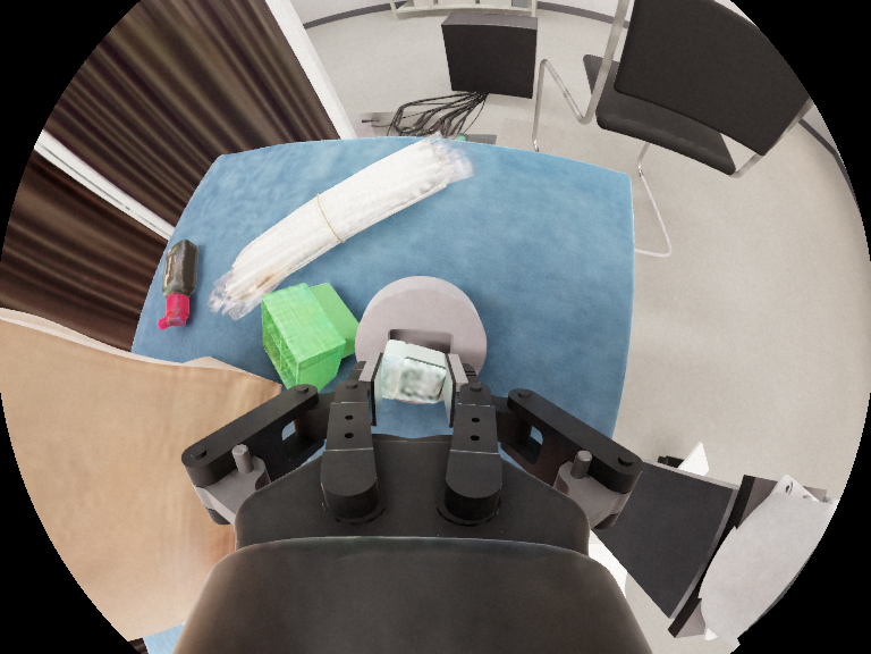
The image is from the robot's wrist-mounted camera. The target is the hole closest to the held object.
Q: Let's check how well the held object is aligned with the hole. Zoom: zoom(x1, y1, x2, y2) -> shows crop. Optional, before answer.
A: zoom(350, 270, 500, 420)
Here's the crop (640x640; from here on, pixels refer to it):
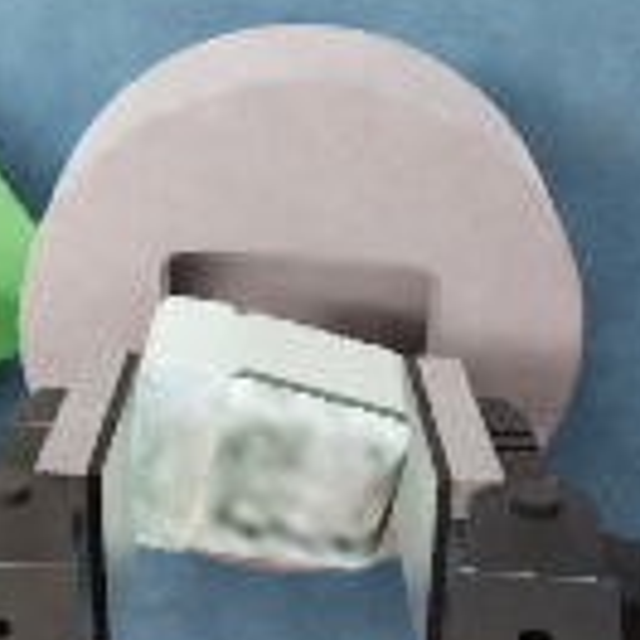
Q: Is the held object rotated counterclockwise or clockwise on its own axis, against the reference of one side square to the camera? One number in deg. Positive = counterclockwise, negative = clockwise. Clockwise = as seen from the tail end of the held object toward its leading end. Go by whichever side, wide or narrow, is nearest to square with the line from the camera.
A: -11
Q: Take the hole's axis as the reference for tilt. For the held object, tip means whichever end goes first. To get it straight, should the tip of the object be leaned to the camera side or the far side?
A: Lean it 4° to the camera side.
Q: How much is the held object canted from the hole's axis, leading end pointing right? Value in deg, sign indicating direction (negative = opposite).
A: 0
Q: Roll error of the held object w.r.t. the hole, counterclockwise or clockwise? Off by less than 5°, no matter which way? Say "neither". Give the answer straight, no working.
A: clockwise
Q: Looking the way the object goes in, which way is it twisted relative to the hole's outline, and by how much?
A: Clockwise, 12°
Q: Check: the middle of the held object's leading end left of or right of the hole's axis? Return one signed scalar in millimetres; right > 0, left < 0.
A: -4.4
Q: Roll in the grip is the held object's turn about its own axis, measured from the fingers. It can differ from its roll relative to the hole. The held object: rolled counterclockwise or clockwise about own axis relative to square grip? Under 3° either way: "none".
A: clockwise
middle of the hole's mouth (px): (301, 351)
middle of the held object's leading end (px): (266, 399)
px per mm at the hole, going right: 7.3
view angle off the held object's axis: 28°
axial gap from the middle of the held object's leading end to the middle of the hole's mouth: 12.5 mm
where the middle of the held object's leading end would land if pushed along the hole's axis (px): (269, 351)
